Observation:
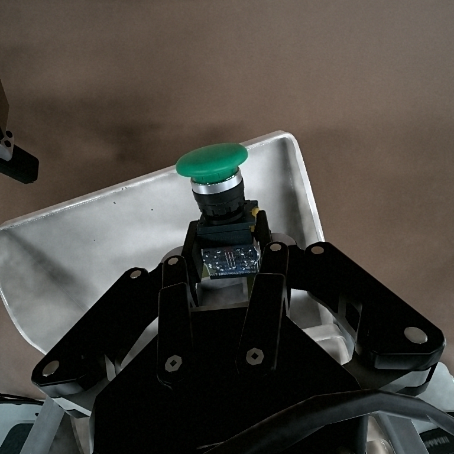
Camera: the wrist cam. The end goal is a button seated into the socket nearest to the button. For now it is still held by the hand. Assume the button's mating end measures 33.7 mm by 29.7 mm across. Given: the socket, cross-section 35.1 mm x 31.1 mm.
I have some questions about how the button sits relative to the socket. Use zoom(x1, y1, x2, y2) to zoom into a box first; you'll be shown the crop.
zoom(160, 110, 420, 370)
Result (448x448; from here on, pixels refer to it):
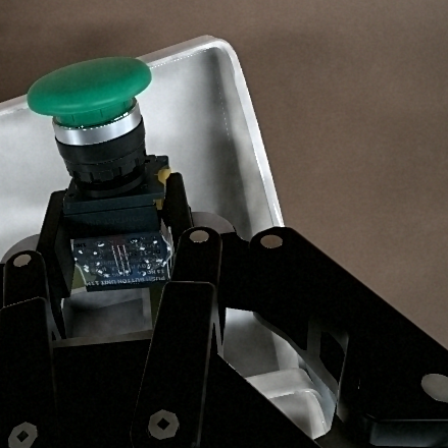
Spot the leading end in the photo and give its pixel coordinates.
(131, 264)
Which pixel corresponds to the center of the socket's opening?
(100, 315)
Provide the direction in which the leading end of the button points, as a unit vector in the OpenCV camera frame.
[0.20, 0.83, 0.51]
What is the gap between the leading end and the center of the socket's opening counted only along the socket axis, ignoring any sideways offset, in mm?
12
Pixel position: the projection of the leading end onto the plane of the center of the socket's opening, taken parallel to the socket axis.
(140, 283)
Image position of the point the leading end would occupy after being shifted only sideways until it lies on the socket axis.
(90, 295)
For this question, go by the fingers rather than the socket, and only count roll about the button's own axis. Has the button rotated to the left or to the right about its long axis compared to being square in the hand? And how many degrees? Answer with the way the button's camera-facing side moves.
4.7° left
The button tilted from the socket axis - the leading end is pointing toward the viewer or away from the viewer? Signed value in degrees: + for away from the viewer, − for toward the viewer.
-0.7
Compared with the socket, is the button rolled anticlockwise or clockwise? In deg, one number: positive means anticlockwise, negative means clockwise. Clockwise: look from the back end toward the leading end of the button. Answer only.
-5.5
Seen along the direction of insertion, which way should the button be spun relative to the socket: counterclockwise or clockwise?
It should be spun counterclockwise.
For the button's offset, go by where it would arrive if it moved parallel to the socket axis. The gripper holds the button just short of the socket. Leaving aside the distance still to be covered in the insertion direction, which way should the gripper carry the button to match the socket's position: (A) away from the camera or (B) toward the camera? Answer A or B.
B
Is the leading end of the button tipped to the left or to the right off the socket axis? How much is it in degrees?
8.3° left
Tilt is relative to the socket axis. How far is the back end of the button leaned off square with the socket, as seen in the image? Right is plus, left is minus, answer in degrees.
8.3°
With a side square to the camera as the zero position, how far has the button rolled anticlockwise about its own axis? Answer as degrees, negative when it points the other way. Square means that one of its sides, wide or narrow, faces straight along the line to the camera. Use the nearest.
-13.3
